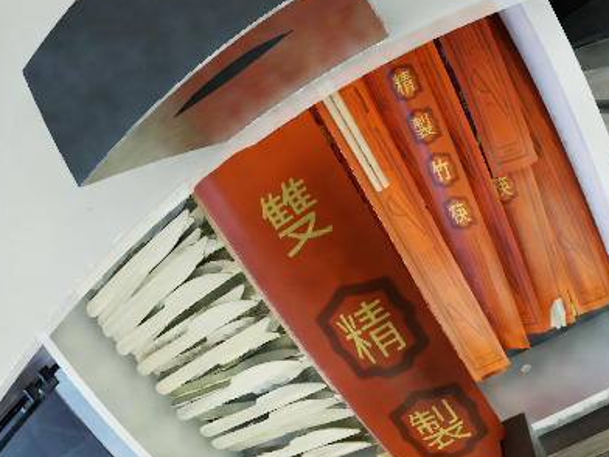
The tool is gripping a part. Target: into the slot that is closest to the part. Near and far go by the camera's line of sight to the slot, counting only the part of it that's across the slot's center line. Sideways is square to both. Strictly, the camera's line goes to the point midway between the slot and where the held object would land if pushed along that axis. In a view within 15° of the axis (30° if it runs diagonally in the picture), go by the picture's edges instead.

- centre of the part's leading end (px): (243, 146)
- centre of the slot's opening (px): (228, 73)
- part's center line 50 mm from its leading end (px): (384, 360)
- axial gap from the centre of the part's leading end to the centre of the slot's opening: 15 mm
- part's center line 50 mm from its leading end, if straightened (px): (382, 356)
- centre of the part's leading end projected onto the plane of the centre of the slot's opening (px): (205, 82)

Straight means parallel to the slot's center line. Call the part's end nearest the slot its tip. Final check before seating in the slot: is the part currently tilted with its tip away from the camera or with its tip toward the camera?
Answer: It is tilted with its tip 3° away from the camera.

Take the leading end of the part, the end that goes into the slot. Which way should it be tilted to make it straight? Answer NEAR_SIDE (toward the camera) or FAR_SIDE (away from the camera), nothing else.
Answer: NEAR_SIDE

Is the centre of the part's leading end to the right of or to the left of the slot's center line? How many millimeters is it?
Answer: left, 5 mm

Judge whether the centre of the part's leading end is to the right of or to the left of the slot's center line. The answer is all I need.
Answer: left
